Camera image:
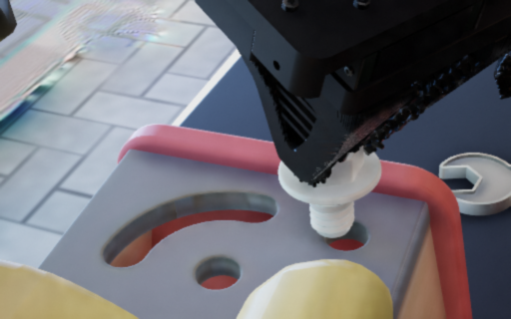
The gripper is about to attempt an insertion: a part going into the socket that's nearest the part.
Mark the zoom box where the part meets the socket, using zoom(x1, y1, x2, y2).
zoom(270, 170, 390, 290)
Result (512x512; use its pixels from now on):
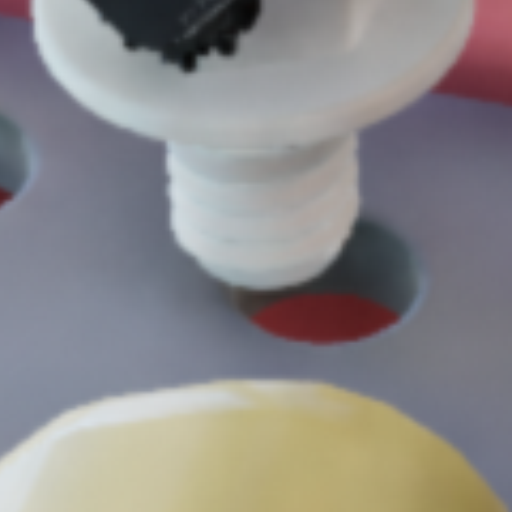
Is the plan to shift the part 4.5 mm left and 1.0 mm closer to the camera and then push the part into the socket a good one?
Not yet. That move goes the wrong way. Move the part 4.5 mm right and 1.0 mm closer to the camera. Then push it straight in.
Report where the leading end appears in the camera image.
(267, 235)
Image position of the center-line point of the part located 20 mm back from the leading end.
(256, 41)
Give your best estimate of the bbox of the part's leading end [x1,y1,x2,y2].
[183, 181, 352, 291]
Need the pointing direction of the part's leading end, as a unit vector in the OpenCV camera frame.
[0.09, 0.80, 0.59]
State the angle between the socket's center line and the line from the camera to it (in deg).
47.9°
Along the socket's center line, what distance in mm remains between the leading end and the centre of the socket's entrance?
3.6 mm
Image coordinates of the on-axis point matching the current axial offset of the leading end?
(323, 241)
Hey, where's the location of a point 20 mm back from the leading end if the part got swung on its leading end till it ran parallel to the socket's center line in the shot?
(258, 43)
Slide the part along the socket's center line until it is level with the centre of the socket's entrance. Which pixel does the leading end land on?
(269, 268)
